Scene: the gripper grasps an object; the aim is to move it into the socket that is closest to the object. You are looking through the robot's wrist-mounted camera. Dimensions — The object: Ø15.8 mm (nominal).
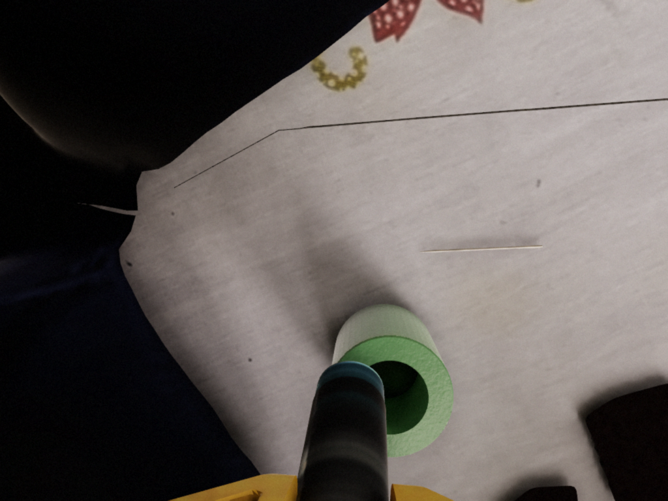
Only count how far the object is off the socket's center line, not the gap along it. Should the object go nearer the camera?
No

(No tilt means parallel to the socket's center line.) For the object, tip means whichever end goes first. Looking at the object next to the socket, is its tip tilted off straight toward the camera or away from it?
Its tip is tilted off toward the camera.

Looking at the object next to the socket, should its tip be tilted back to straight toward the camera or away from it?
Its tip should be tilted back away from the camera.

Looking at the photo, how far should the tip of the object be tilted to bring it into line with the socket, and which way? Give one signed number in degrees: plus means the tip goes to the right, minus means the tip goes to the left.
-2.1°

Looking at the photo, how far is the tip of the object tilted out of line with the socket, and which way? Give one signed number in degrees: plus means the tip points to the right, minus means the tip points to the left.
2.1°

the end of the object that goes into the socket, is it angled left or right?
right

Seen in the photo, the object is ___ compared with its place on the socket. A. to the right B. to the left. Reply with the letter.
B
